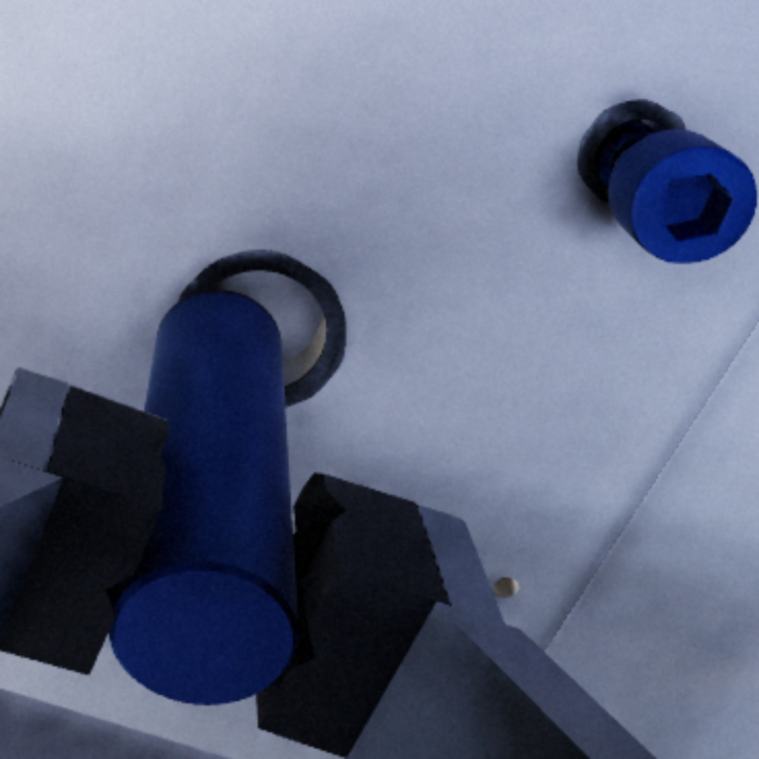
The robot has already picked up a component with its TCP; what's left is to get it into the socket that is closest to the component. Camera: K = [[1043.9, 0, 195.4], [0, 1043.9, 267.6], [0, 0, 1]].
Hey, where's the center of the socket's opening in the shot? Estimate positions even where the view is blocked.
[259, 333]

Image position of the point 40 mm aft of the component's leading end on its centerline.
[207, 563]

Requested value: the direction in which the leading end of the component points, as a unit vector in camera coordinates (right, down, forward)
[0.04, -0.43, 0.90]

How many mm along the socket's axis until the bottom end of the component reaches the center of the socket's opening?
3.5 mm

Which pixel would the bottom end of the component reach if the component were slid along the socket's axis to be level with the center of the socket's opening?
[219, 332]

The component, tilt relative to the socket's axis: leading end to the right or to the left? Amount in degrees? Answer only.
Left, 1 degree

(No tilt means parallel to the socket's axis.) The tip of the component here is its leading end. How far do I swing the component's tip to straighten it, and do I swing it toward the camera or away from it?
4°, away from the camera

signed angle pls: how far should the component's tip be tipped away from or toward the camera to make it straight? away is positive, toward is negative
+4°

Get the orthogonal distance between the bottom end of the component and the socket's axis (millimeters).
5.0 mm
